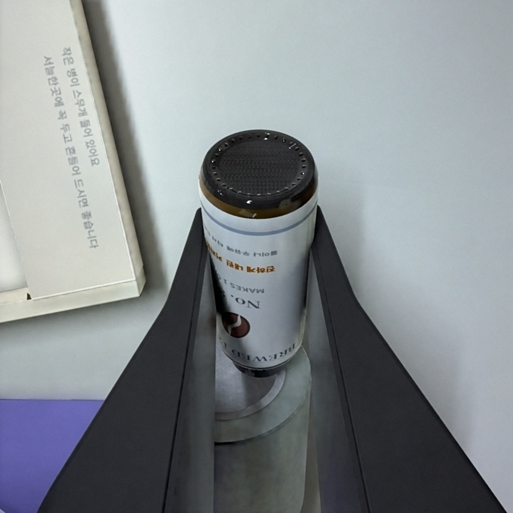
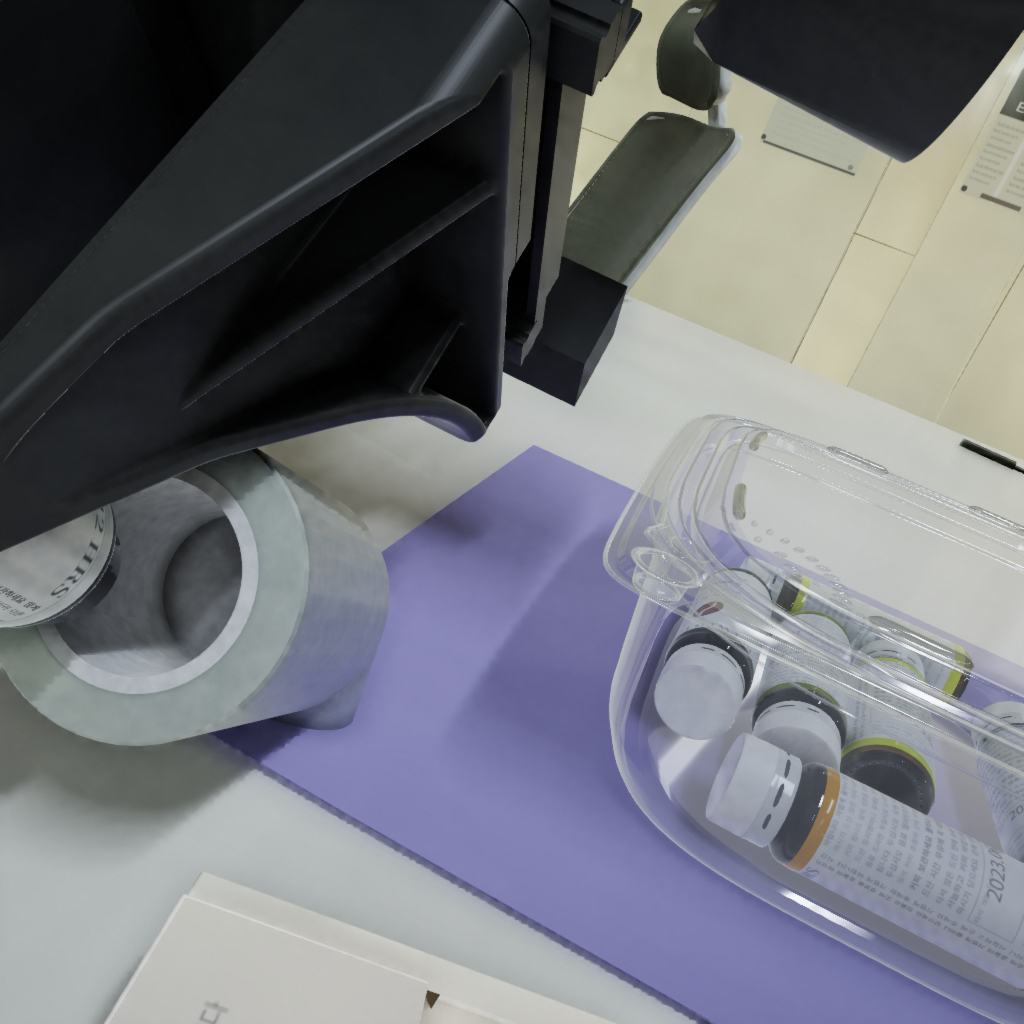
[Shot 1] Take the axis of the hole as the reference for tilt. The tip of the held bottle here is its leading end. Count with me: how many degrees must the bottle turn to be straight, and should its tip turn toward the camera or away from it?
13 degrees, toward the camera.

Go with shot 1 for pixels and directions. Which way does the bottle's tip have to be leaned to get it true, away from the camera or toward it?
Toward

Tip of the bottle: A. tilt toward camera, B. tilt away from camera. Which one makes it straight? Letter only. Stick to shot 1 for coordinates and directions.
A

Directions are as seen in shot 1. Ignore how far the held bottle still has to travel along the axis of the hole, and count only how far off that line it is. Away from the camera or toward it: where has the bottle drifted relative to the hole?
Away from it

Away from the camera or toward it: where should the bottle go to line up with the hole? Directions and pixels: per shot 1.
Toward it

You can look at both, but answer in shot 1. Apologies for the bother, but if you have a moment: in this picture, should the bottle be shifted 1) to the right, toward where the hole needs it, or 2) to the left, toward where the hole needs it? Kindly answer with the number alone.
2

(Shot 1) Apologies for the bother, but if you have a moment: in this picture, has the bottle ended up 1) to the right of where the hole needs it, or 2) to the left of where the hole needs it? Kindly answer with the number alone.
1

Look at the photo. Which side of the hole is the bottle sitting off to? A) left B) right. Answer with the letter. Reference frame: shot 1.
B
